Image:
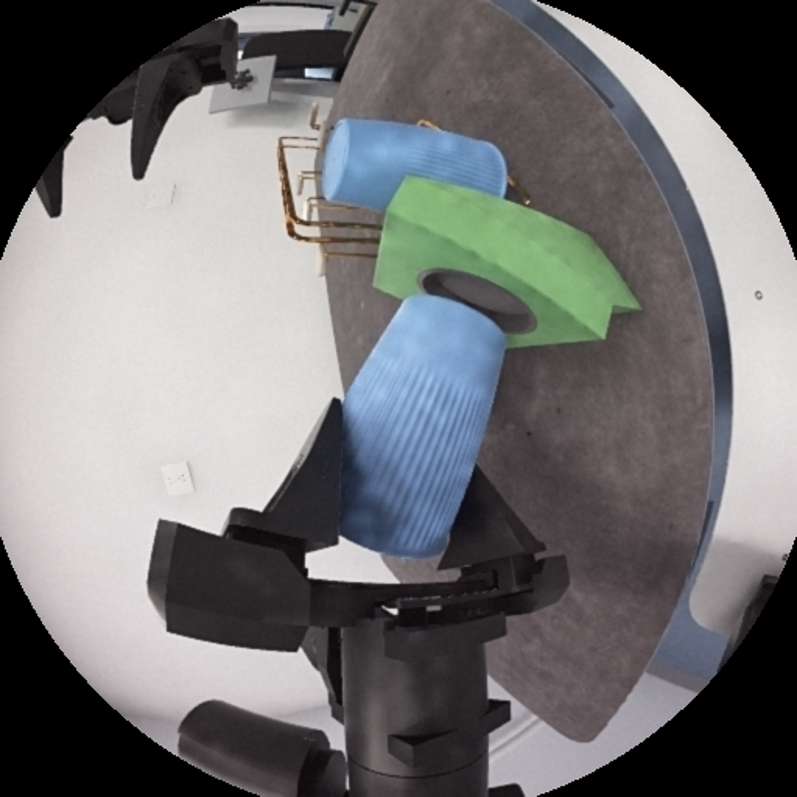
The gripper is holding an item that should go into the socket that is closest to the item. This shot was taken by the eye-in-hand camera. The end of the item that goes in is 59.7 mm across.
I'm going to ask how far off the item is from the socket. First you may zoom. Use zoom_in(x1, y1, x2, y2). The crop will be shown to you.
zoom_in(290, 190, 640, 540)
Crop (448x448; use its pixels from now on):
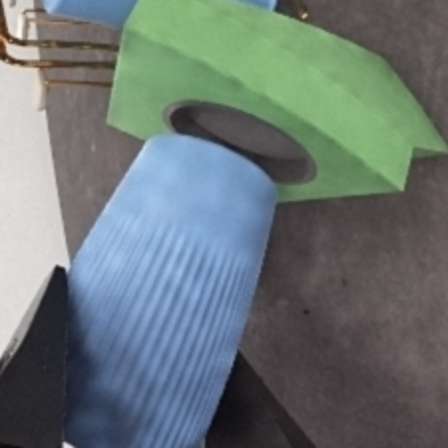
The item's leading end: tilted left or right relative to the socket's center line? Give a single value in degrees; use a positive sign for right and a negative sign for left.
0
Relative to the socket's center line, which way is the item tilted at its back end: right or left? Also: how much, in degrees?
0°
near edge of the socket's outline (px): x=251, y=118
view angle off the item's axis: 71°
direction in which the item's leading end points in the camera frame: [0.40, -0.92, 0.02]
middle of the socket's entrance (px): x=238, y=146
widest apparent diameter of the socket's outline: 149 px
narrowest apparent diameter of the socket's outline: 52 px
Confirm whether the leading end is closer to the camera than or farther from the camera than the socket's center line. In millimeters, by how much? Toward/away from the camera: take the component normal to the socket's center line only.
Hard to tell from this view: somewhere between 11.0 mm closer and 0.0 mm. A closer look or another angle would help.
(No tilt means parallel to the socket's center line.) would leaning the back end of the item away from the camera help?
yes
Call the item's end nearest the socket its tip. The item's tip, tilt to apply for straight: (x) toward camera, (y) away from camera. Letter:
x
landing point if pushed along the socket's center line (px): x=225, y=137
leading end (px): x=212, y=169
